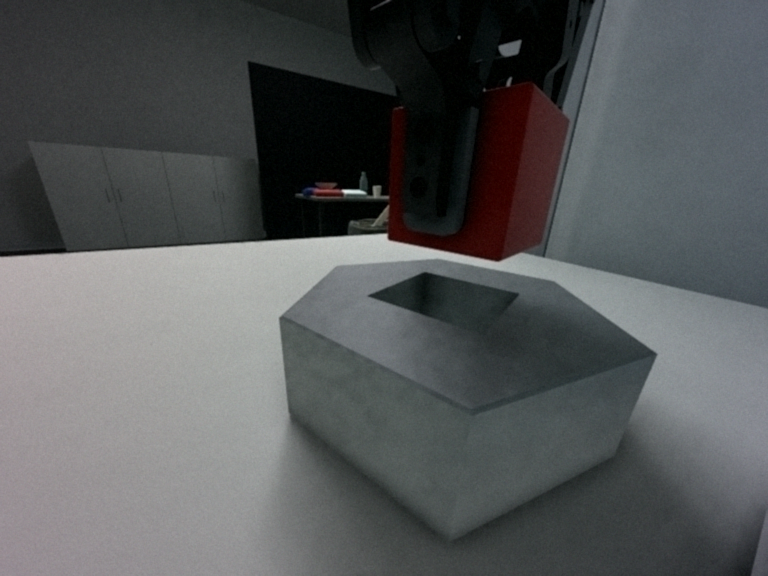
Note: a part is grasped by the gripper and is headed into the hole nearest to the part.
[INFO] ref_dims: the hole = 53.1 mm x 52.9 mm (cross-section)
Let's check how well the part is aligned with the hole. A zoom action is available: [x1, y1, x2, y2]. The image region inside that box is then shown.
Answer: [230, 130, 550, 450]
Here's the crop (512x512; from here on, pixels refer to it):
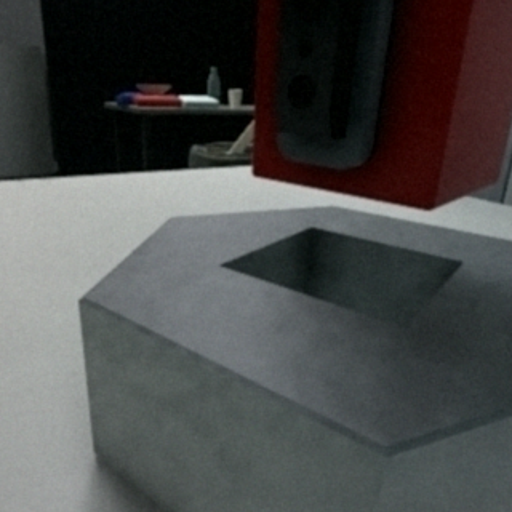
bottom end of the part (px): (376,180)
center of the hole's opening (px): (345,263)
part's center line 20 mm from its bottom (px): (386,105)
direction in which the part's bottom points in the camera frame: [-0.04, 0.94, 0.34]
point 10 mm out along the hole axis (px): (349,231)
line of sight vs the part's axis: 80 degrees
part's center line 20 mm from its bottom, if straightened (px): (386,105)
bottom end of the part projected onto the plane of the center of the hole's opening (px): (365,262)
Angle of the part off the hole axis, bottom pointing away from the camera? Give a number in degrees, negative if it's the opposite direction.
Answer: 0
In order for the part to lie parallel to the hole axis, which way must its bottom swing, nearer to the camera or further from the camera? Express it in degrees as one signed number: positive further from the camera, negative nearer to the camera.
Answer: 0
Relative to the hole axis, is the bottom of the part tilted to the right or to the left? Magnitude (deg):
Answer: 0 degrees
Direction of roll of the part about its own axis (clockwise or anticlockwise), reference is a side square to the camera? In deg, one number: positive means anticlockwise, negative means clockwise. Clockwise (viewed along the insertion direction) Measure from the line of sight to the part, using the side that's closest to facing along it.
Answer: -26
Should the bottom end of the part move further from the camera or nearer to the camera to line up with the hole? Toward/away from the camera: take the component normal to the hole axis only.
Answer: nearer
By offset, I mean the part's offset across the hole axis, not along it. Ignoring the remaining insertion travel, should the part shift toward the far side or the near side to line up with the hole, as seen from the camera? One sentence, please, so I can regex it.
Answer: It should shift toward the near side.
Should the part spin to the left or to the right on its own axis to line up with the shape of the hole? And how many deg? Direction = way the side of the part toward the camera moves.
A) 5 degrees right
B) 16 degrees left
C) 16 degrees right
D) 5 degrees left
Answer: A
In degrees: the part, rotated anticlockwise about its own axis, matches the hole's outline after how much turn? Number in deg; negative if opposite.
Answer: +5
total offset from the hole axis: 6.3 mm
